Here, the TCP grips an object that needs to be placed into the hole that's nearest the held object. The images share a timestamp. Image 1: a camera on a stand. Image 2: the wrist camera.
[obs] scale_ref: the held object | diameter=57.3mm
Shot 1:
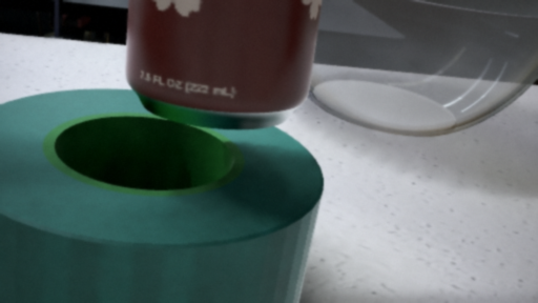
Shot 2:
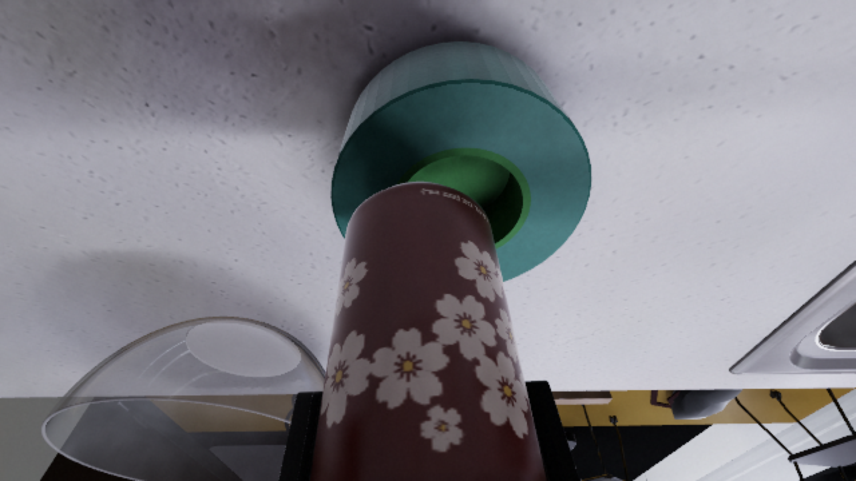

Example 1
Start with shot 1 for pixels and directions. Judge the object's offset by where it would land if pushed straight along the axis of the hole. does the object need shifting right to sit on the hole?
no
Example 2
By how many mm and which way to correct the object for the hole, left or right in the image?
20.4 mm left
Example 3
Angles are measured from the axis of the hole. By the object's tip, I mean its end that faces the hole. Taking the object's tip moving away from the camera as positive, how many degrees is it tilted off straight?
-5.1°
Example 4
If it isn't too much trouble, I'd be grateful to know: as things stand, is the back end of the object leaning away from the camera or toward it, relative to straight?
Away
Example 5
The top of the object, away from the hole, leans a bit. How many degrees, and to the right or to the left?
2.2° to the left
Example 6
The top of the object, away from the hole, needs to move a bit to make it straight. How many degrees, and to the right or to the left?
2.2° to the right
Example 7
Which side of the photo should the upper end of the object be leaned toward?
The right.
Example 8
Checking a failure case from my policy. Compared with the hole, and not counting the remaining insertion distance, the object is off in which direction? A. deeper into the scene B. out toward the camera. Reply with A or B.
B
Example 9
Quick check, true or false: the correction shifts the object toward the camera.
False
